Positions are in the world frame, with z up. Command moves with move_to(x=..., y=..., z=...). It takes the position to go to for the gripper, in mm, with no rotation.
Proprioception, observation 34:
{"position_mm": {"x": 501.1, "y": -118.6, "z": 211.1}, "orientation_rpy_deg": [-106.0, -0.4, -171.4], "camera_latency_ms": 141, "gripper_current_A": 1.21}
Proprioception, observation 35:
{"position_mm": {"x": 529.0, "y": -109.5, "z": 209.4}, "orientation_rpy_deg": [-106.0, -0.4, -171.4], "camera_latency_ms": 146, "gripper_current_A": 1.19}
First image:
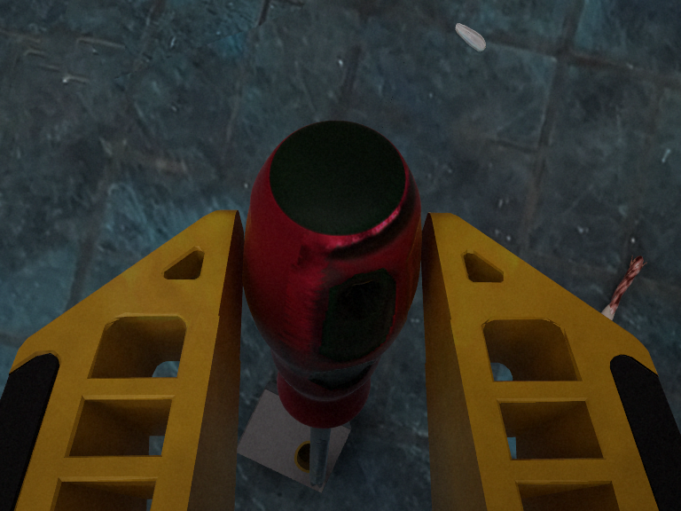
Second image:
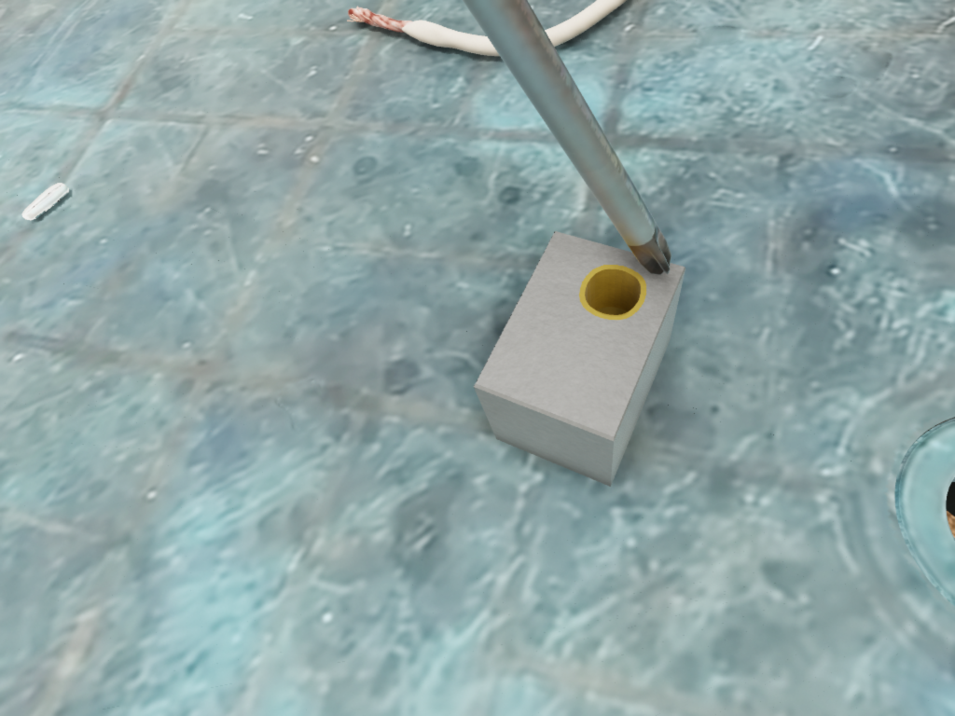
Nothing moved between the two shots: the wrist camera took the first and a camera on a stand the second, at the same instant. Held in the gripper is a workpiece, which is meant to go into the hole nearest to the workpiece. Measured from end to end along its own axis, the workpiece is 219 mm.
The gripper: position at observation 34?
{"x": 501.1, "y": -118.6, "z": 211.1}
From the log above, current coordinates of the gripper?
{"x": 529.0, "y": -109.5, "z": 209.4}
